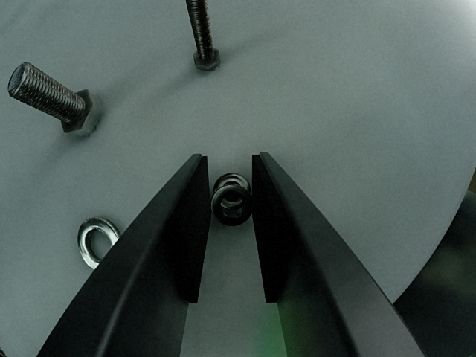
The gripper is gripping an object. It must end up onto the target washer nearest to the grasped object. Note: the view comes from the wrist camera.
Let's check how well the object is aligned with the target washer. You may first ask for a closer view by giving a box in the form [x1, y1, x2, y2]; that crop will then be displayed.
[190, 140, 290, 240]
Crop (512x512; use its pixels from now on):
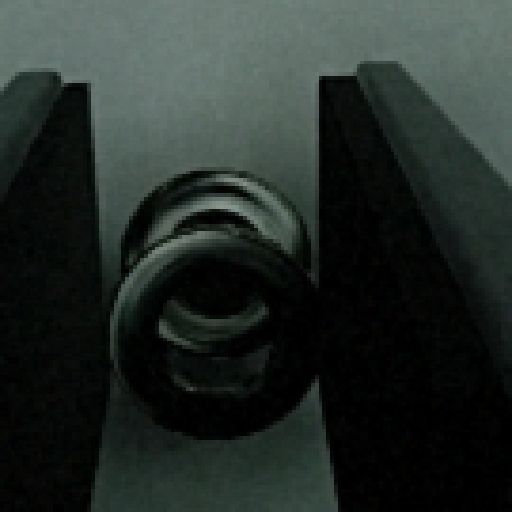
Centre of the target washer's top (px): [216, 263]
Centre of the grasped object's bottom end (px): [215, 331]
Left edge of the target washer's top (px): [120, 263]
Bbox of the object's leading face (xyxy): [107, 223, 323, 435]
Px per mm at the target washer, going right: 9.8
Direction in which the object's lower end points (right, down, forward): [-0.02, -0.09, 1.00]
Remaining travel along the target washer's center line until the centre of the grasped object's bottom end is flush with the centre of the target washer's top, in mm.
Unclear when looking along the axis: probably 10 to 22 mm. A look from the side would help.
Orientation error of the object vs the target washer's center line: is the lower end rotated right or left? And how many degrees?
Hard to tell from this view: somewhere between 11° left and 34° right. I'd look again from closer, or from another side.
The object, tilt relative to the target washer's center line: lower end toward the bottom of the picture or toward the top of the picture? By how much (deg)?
Hard to tell from this view: probably between 26° up and 20° down. A closer look or another angle would help.
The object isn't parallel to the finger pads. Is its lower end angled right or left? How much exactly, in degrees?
Can't tell exactly from this view: probably between 6° left and 35° right. A closer look or another angle would help.
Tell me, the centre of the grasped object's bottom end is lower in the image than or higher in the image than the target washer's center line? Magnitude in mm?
Lower, 6.3 mm
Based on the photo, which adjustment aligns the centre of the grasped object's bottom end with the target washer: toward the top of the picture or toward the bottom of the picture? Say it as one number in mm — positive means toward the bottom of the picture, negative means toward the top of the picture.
-6.3
